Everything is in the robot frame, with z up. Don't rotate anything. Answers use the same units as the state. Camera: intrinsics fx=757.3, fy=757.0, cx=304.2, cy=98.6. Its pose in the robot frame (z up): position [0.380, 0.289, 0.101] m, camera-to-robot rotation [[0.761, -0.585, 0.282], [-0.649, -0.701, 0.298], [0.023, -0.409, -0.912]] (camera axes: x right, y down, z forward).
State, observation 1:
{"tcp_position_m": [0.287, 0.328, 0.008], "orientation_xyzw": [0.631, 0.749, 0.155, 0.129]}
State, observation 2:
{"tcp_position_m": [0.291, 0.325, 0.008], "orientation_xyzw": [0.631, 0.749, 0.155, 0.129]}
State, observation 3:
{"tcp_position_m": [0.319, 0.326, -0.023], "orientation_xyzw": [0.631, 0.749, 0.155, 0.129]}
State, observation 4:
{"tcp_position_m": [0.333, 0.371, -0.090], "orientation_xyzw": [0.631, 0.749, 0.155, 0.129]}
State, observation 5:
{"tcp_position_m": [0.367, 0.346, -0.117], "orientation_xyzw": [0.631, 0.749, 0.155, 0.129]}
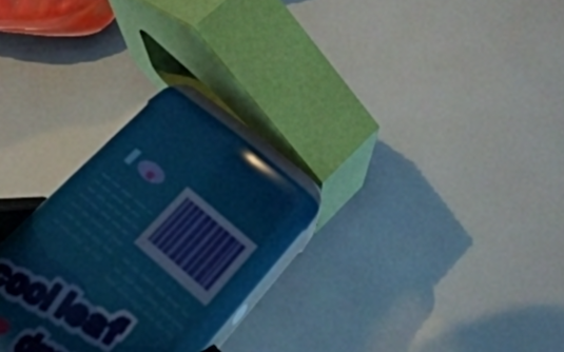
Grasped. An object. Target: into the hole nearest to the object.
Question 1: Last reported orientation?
[0.631, 0.749, 0.155, 0.129]
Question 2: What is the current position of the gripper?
[0.367, 0.346, -0.117]
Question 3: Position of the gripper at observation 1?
[0.287, 0.328, 0.008]
